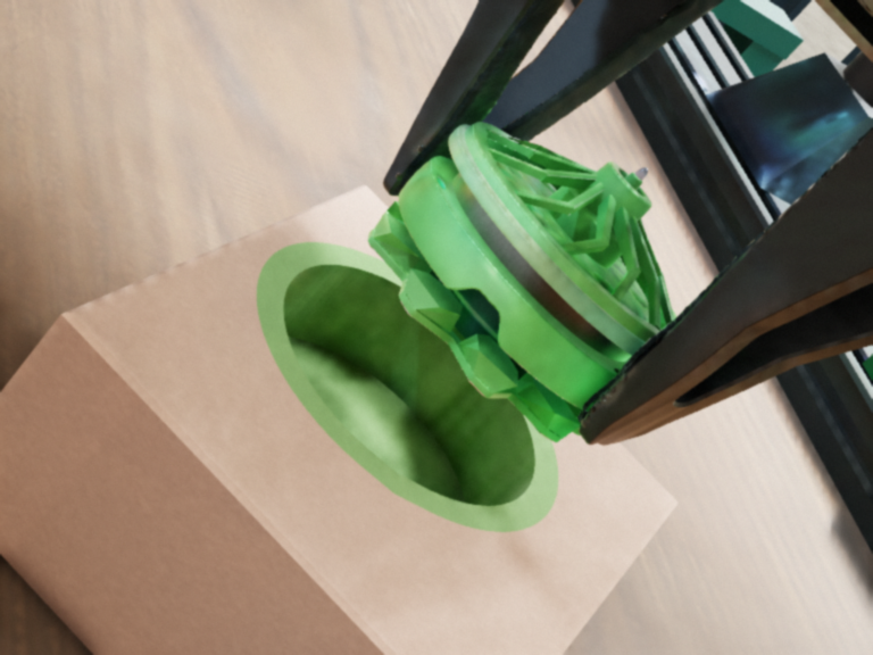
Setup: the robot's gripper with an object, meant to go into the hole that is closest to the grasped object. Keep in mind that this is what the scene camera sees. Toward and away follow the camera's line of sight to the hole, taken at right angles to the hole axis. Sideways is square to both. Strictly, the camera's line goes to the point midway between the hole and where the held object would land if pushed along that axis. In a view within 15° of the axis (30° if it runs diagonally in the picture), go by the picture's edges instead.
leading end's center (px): (474, 330)
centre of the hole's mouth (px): (413, 381)
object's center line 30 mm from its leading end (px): (607, 205)
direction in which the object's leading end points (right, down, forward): [-0.70, 0.66, 0.27]
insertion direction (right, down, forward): [-0.61, 0.66, 0.45]

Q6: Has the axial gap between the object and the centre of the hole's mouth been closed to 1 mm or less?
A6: no
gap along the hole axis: 13 mm
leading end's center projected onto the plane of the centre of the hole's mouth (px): (427, 380)

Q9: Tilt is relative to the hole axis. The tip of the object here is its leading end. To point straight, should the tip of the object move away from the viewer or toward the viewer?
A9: away

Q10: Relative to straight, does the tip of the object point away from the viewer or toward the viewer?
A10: toward

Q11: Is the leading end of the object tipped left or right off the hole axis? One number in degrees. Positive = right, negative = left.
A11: -3.5

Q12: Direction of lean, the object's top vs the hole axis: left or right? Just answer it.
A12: right

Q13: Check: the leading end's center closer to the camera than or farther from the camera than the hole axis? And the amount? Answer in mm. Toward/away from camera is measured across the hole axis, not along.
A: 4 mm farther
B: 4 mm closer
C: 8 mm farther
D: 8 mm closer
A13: A
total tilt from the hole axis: 11.6°
